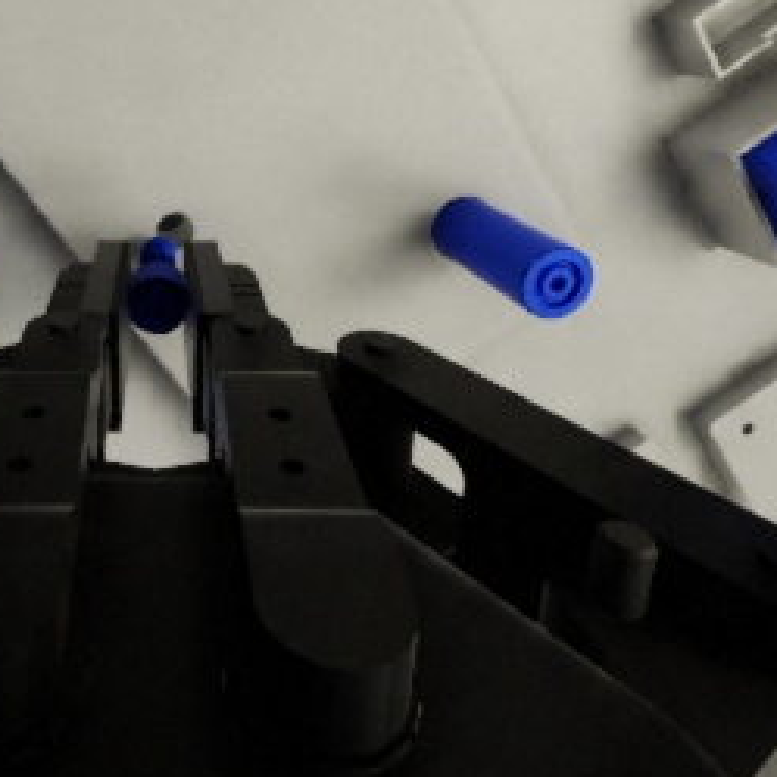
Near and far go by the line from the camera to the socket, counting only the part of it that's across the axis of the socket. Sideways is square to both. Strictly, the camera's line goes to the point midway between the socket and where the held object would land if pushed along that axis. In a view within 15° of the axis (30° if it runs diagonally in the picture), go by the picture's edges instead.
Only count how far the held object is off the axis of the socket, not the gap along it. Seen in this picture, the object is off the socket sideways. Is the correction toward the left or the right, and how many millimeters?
Toward the right, 5.7 mm
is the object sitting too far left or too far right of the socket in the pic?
too far left
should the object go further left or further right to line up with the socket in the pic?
further right
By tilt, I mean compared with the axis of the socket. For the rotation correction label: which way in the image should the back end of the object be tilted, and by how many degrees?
Right, 8°
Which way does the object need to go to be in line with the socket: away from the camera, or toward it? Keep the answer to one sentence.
It needs to go toward the camera.
